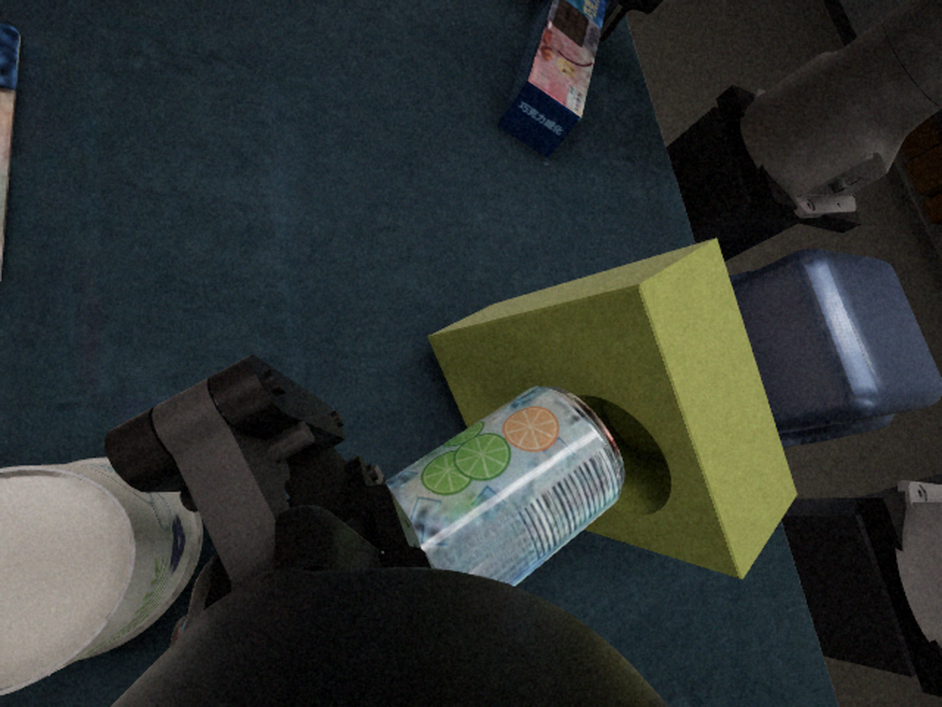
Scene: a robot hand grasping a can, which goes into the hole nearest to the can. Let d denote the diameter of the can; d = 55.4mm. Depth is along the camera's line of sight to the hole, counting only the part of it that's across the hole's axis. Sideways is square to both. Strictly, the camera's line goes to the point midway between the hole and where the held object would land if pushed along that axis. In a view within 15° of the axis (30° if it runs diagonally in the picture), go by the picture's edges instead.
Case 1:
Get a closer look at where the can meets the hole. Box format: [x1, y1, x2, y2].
[390, 260, 810, 680]
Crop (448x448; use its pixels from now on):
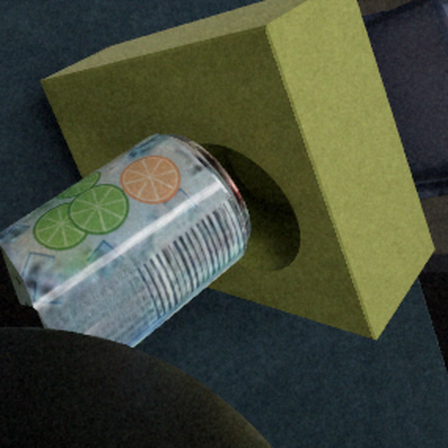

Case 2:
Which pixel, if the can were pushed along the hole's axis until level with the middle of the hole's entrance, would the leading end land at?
(213, 178)

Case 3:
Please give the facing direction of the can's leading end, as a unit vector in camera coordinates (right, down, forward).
[0.81, -0.47, 0.35]

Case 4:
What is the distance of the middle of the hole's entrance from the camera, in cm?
20.5 cm

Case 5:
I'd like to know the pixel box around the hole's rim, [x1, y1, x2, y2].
[174, 143, 300, 271]

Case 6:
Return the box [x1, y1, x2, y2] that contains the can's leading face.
[157, 132, 252, 245]

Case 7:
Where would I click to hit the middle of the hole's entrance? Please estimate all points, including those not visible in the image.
(230, 208)

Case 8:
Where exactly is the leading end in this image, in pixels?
(200, 189)

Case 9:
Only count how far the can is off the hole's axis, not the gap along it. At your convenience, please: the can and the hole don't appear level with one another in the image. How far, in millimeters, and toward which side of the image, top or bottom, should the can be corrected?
Toward the bottom, 12.6 mm

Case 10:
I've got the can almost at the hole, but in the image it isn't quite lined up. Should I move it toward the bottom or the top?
bottom

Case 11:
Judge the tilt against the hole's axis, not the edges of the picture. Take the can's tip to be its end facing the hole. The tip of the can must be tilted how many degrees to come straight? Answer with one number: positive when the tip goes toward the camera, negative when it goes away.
-10.9°

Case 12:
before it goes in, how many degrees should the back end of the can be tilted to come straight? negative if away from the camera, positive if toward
+10.9°

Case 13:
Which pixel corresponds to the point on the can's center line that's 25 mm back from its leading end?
(151, 225)

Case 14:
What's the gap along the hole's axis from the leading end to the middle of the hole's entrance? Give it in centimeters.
0.81 cm
